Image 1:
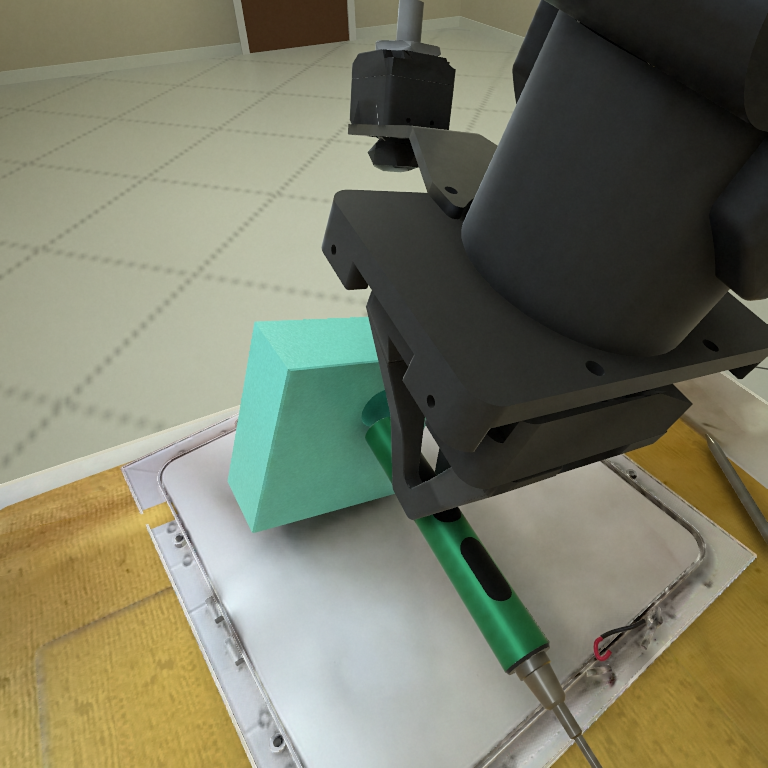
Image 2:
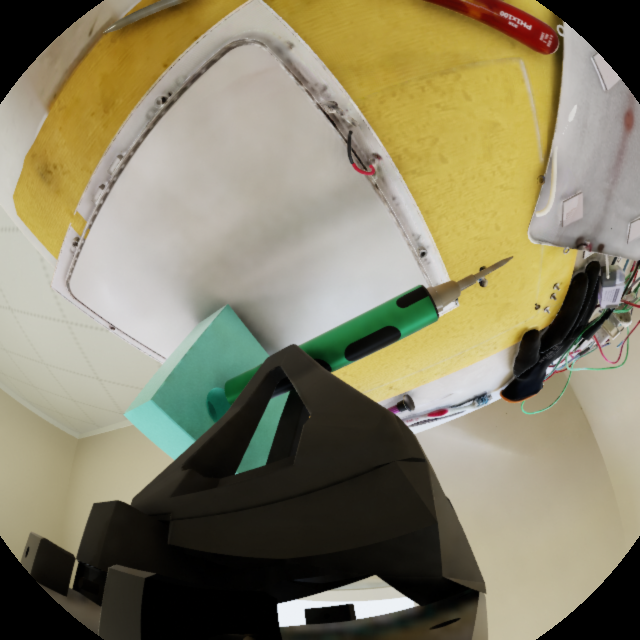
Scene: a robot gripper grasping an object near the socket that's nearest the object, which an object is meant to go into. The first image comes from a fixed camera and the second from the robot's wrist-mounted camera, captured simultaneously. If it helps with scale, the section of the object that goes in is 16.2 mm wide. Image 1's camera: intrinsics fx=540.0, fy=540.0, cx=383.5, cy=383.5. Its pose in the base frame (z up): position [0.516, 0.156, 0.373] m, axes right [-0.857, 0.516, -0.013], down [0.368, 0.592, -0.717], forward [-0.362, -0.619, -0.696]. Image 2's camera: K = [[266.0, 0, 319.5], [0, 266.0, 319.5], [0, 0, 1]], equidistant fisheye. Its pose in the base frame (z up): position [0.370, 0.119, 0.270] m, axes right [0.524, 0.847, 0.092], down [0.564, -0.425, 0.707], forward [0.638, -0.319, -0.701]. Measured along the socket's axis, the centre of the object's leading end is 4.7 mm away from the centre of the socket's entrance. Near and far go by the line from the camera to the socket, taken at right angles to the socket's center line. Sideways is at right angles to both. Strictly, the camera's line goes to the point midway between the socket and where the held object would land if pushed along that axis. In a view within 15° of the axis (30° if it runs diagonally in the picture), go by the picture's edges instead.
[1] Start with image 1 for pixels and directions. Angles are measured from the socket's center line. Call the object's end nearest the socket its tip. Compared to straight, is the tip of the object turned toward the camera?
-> Yes
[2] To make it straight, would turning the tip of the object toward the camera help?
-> No
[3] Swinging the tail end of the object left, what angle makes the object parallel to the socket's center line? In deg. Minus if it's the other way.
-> -5
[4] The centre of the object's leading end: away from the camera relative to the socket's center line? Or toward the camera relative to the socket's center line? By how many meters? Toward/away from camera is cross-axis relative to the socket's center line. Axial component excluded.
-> away, 0.0046 m
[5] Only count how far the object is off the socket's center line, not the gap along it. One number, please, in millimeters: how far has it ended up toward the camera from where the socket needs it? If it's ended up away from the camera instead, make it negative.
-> -4.6 mm
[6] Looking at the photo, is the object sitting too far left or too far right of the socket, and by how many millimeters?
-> Too far left, 5.5 mm
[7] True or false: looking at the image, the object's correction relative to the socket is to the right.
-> True
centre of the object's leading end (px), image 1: [382, 429]
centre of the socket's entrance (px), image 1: [382, 408]
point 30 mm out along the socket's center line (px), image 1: [424, 458]
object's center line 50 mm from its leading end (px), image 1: [447, 532]
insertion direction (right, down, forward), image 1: [-0.52, -0.59, 0.62]
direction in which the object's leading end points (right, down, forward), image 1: [-0.46, -0.67, 0.58]
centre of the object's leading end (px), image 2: [234, 395]
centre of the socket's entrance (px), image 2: [222, 407]
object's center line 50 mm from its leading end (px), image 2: [327, 353]
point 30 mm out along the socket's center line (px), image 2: [270, 388]
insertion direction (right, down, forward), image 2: [-0.85, 0.43, 0.32]
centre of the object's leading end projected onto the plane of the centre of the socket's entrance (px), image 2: [228, 397]
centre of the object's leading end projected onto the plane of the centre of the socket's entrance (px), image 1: [376, 421]
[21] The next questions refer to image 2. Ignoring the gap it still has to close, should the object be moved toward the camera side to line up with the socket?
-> Yes
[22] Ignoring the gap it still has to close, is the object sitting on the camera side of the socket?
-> No
